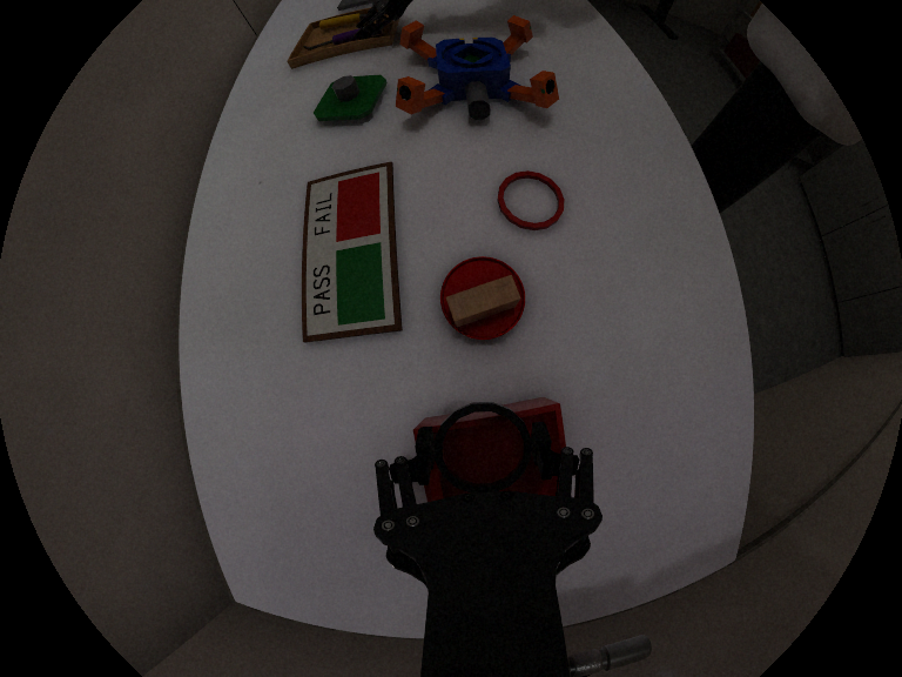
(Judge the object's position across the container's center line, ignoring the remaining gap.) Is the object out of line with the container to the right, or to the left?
left
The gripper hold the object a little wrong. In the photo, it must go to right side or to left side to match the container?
Right side
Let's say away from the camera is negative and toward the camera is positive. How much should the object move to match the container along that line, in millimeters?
-29.0 mm
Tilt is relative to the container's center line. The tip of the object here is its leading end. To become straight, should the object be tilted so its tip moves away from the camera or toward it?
It should be tilted so its tip moves away from the camera.
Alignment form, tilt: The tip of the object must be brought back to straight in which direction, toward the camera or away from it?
The tip must be brought back 4° away from the camera.
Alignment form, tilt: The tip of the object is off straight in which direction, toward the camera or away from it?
The tip is off straight by 4° toward the camera.
